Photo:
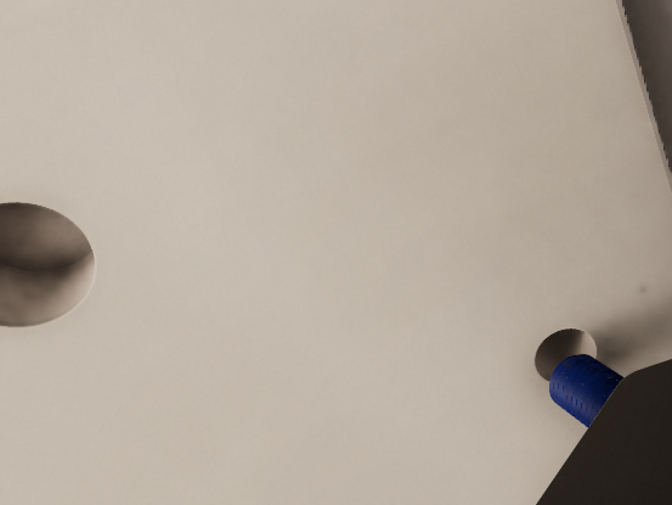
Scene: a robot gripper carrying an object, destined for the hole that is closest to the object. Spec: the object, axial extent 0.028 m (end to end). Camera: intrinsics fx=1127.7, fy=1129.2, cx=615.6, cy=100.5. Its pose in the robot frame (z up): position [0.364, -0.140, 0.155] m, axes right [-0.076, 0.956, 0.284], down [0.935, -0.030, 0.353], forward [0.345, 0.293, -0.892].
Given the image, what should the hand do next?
Swing the object's rear end 18° to the left and 5° away from the viewer, pivoting on its leading end. Move the object 0.0005 m toward the viewer. Then push it straight in.
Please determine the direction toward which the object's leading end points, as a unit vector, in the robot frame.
[0.20, -0.26, -0.95]
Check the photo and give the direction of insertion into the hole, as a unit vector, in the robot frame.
[0.00, 0.00, -1.00]
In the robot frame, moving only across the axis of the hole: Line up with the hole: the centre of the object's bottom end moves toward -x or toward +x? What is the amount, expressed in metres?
-x, 0.0006 m
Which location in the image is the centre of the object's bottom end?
[574, 380]
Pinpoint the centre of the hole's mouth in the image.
[566, 356]
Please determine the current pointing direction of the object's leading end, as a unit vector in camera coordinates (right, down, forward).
[-0.53, -0.14, 0.84]
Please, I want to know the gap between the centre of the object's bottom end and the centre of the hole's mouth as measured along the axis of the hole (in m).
0.0051 m
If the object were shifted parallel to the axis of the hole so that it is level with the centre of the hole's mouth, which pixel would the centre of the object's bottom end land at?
[565, 360]
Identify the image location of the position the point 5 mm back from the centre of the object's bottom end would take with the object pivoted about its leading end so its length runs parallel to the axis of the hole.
[583, 401]
